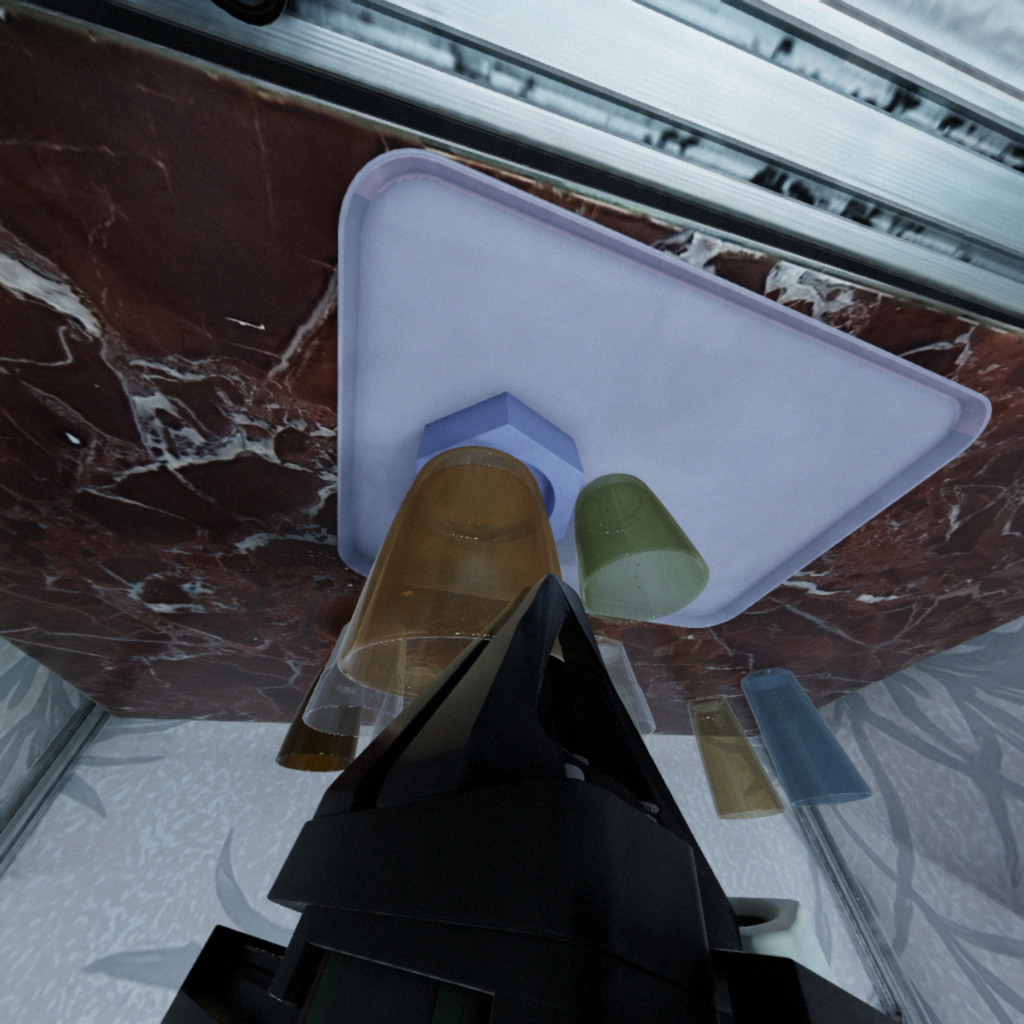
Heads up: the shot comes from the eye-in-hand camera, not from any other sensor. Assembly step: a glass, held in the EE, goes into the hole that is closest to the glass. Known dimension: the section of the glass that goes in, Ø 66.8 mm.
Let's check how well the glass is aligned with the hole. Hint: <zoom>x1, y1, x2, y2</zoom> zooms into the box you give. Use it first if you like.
<zoom>200, 180, 720, 700</zoom>
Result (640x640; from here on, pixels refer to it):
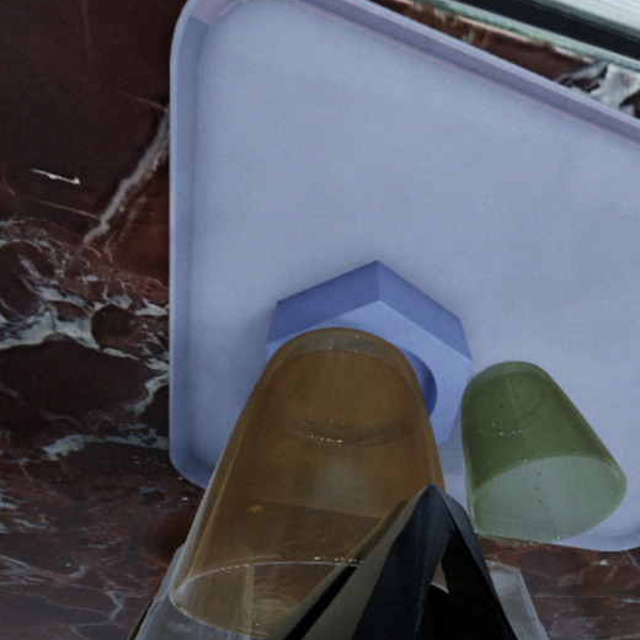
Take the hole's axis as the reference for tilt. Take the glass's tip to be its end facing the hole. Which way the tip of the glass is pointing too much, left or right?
It points too much to the right.
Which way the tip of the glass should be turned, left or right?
It should be turned to the left.
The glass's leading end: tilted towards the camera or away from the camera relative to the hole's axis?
towards
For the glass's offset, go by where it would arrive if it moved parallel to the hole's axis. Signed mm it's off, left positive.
11 mm
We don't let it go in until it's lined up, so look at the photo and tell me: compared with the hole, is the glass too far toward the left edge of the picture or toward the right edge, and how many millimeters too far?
Toward the left edge, 11 mm
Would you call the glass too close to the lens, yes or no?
Yes
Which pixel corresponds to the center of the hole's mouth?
[366, 399]
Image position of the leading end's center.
[342, 379]
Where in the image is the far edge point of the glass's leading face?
[343, 422]
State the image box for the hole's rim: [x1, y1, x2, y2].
[293, 340, 436, 446]
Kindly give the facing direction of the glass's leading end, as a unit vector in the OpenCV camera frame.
[0.01, -0.77, 0.64]
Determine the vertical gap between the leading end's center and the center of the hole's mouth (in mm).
15 mm
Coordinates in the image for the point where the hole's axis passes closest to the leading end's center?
[366, 421]
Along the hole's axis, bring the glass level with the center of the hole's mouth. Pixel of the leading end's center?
[343, 358]
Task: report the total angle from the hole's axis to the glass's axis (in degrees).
8°
